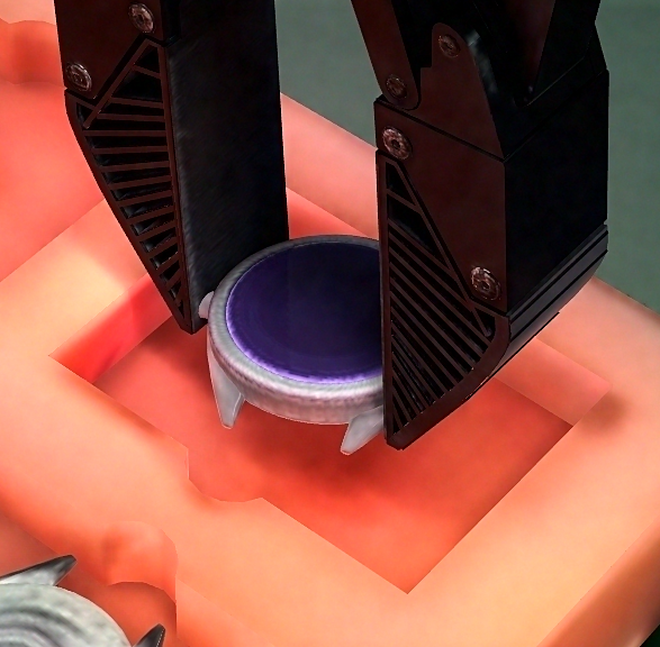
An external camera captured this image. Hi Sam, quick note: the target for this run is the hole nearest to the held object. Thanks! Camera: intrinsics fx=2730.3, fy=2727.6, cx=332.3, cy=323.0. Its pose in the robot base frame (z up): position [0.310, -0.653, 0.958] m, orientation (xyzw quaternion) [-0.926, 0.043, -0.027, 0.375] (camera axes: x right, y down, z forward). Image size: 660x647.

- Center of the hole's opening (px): (330, 371)
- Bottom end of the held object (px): (331, 352)
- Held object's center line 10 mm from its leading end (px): (330, 309)
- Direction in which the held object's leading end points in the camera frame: [0.01, 0.74, 0.68]
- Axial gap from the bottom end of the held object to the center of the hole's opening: 3.5 mm
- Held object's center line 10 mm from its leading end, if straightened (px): (332, 312)
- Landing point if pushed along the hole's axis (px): (331, 366)
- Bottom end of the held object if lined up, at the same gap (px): (330, 357)
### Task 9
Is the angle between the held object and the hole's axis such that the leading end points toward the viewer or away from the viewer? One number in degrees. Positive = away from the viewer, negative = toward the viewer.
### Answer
-3
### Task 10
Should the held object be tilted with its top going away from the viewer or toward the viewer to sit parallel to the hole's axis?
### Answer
Toward
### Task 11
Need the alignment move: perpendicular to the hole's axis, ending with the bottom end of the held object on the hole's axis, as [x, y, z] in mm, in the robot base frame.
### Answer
[-0.3, -1.0, 0.0]
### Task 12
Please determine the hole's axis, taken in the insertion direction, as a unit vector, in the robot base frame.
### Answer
[0.00, 0.00, -1.00]
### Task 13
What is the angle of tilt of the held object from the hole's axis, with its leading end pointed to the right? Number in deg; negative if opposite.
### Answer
2
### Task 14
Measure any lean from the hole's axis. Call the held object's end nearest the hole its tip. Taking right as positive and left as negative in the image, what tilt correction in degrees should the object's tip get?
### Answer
-2°
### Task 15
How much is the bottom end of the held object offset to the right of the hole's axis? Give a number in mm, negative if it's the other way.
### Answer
0.2
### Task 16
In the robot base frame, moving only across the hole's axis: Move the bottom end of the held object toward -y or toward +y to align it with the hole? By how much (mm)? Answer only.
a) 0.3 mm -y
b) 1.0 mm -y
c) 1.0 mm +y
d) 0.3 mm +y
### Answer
b
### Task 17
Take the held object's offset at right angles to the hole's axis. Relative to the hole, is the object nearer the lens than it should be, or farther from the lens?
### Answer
Farther
